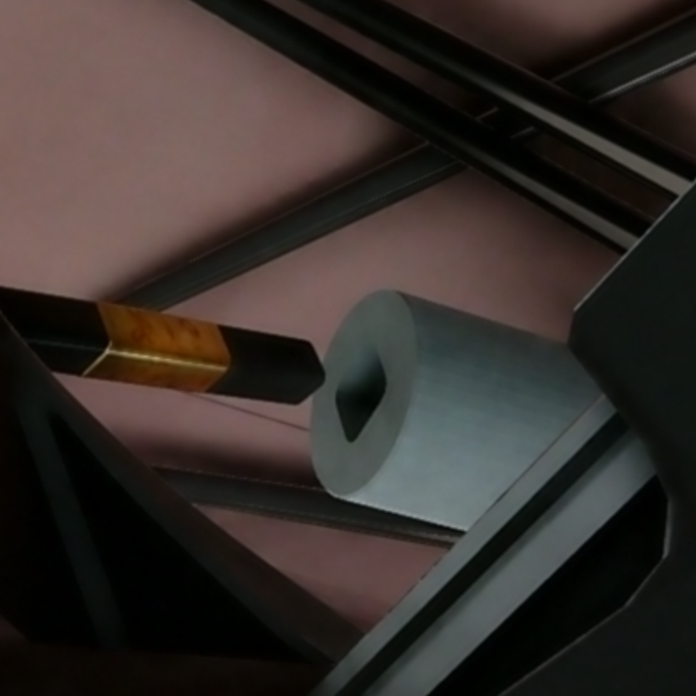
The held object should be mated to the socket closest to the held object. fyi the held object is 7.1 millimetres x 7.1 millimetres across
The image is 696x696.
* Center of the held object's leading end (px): (303, 373)
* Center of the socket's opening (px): (360, 390)
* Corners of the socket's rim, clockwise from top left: (370, 332), (390, 387), (349, 450), (332, 393)
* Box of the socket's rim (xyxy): [332, 332, 390, 450]
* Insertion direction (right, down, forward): [0.91, 0.29, 0.30]
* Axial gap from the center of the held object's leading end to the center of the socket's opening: 10.0 mm
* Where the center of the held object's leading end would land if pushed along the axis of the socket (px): (370, 392)
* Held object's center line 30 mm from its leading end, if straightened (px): (89, 311)

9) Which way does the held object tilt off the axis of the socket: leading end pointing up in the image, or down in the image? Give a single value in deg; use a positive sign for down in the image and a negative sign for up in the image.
-5

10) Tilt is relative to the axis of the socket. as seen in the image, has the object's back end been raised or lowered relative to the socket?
it's been lowered.

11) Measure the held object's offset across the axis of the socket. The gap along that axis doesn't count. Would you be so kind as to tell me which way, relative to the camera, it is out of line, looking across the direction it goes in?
Toward the camera

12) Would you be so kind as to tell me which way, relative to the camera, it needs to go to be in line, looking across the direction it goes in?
Away from the camera

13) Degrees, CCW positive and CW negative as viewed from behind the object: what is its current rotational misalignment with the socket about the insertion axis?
-10°

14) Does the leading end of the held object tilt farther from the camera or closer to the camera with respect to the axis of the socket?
Farther
